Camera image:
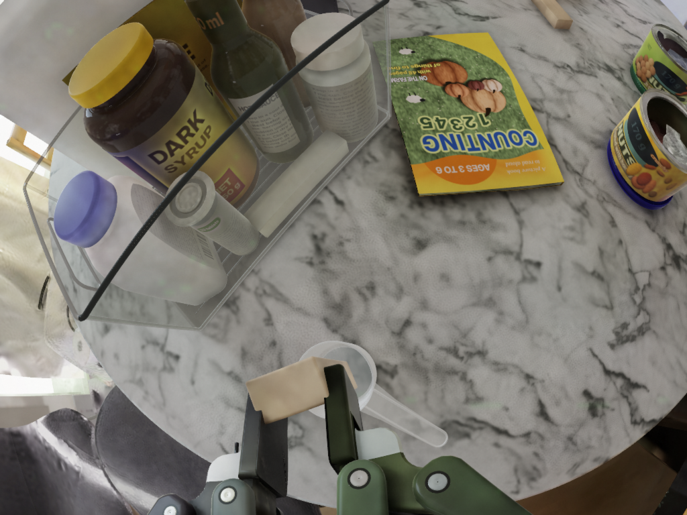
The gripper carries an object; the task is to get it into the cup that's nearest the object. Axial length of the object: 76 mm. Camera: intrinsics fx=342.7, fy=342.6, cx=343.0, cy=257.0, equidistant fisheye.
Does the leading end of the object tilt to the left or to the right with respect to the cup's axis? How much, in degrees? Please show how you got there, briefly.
Leading end at (330, 383)
50 mm back along its center line: (306, 388)
If it were straight, that would be at (306, 396)
The difference has a component of 0.3 px to the left
At about 2.54 px/mm, that's 0.3 / 2.54 = 0.1 mm
Its back end leans asin(0.1 / 50) = 0° that way
Answer: 0°

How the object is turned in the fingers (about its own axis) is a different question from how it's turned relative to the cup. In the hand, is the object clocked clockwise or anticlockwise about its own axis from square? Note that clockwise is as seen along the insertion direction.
Anticlockwise

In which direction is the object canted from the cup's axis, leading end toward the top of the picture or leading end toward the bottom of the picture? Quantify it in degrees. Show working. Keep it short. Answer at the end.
Leading end at (330, 383)
50 mm back along its center line: (306, 388)
If it were straight, that would be at (306, 396)
The difference has a component of 8.5 px toward the top of the picture
At about 2.53 px/mm, that's 8.5 / 2.53 = 3.4 mm
Its back end leans asin(3.4 / 50) = 4° that way, so its leading end points toward the bottom of the picture
Answer: Down, 4°

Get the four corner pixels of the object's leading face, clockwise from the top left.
(304, 378), (346, 360), (358, 387), (314, 404)

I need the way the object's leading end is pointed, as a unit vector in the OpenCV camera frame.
[0.15, 0.32, 0.94]

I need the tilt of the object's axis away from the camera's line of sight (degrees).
11°

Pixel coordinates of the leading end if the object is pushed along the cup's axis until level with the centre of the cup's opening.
(336, 379)

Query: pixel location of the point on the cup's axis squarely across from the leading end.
(327, 384)

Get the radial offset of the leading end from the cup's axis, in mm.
1.9 mm

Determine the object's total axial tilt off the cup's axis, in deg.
4°
